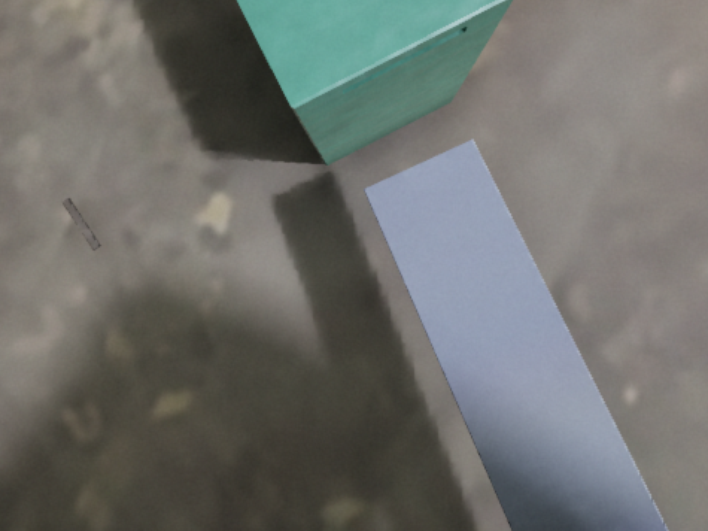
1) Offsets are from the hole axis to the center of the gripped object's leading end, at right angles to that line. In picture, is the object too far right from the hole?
No

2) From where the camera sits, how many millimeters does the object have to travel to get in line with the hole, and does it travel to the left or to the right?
6.4 mm, to the right

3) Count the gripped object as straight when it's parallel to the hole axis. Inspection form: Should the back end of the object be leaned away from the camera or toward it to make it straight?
The back end should be leaned 2.8° away from the camera.

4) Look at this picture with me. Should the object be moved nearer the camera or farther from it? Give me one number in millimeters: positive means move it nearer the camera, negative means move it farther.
+9.1 mm

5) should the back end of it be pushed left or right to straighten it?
right
